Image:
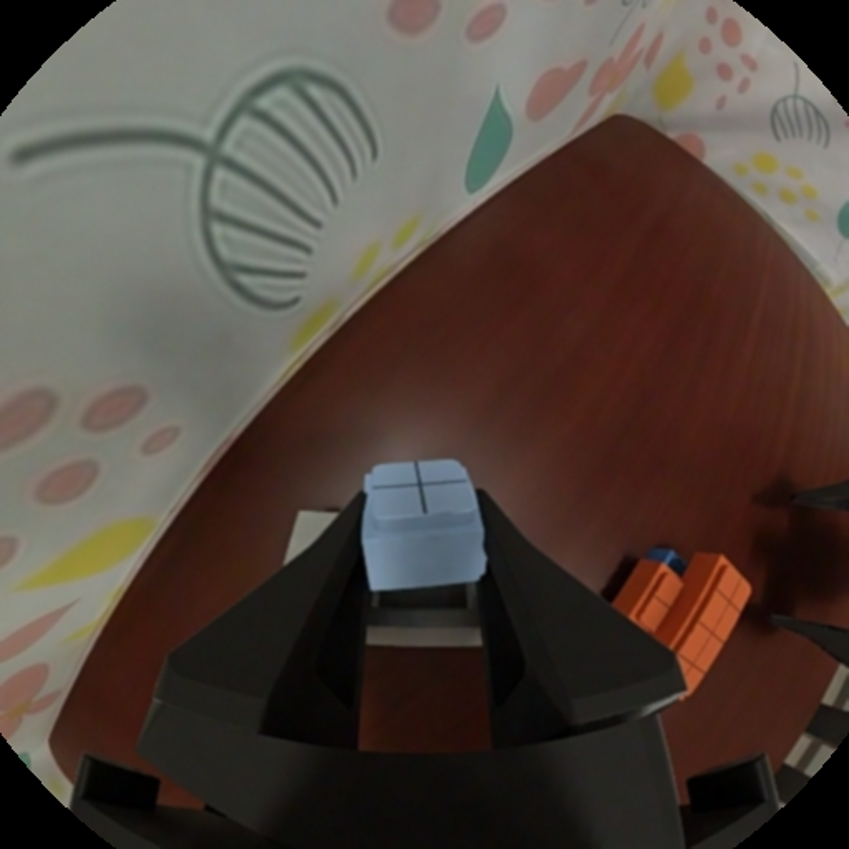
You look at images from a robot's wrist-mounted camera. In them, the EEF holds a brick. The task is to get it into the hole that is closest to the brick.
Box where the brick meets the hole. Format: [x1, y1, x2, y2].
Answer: [300, 440, 530, 670]
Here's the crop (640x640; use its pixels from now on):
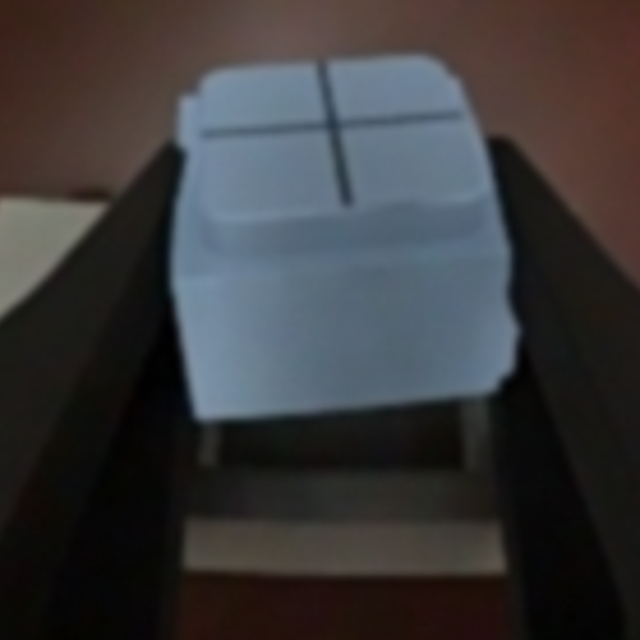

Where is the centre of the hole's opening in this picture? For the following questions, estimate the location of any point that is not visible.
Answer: [340, 352]

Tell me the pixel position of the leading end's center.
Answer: [338, 303]

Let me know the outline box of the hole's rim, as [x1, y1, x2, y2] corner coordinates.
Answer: [198, 246, 478, 468]

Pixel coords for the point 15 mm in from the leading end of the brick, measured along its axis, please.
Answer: [334, 198]

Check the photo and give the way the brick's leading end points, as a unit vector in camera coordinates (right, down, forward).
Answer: [0.02, 0.91, 0.40]

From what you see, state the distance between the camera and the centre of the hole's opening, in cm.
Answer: 12.9 cm

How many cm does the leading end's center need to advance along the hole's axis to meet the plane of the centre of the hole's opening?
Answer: 1.7 cm

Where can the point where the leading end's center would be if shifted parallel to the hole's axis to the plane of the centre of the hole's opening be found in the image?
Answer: [339, 372]

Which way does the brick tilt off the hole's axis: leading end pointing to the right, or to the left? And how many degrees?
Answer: 0°

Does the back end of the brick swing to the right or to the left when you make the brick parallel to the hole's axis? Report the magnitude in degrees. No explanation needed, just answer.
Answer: 0°

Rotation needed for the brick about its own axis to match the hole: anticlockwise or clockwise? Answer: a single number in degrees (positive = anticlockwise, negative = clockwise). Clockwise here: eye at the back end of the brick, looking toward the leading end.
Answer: -8

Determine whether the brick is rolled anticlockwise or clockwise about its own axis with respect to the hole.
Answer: Anticlockwise

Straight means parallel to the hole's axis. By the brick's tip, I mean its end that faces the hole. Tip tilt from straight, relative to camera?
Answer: 15° toward the camera.

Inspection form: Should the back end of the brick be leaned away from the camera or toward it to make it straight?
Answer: The back end should be leaned 15° toward the camera.

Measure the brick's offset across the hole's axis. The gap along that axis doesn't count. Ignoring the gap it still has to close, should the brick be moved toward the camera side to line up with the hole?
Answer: No

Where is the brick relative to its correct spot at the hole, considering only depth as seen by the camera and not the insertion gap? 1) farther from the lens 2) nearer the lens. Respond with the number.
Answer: 2
